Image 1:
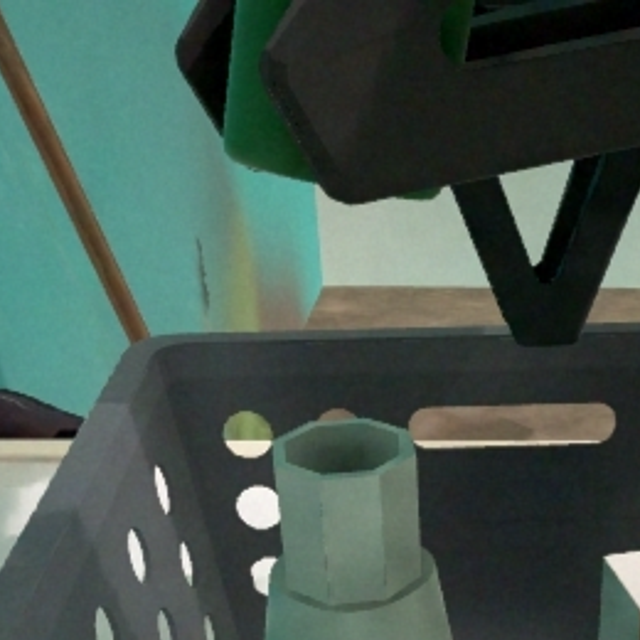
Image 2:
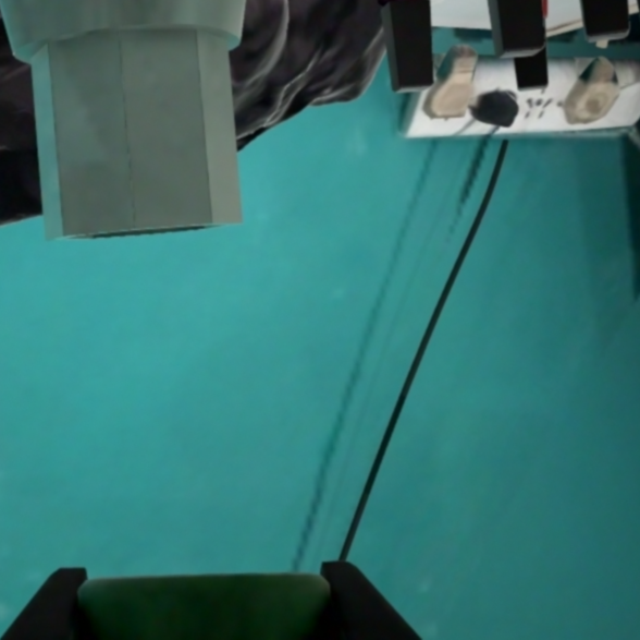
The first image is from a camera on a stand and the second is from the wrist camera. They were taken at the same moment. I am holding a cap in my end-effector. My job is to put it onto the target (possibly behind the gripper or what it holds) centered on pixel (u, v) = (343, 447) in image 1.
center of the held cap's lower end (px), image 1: (332, 181)
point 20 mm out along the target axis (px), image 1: (330, 282)
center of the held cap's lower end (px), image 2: (203, 575)
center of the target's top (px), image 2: (143, 232)
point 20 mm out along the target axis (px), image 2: (162, 452)
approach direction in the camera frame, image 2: [-0.08, -1.00, 0.04]
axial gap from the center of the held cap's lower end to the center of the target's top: 31 mm
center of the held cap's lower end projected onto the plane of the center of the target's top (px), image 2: (174, 229)
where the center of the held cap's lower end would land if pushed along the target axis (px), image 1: (352, 455)

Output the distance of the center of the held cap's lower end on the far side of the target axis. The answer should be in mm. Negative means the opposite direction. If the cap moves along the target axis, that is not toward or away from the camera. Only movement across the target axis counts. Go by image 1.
-3

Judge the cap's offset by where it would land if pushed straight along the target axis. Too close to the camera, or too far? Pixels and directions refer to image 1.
Too close.

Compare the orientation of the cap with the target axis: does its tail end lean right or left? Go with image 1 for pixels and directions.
right

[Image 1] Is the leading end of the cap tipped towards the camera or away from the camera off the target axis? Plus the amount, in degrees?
9° towards

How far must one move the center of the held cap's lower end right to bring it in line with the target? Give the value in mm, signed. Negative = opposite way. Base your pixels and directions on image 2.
-3

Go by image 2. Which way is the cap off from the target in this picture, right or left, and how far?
Right, 3 mm
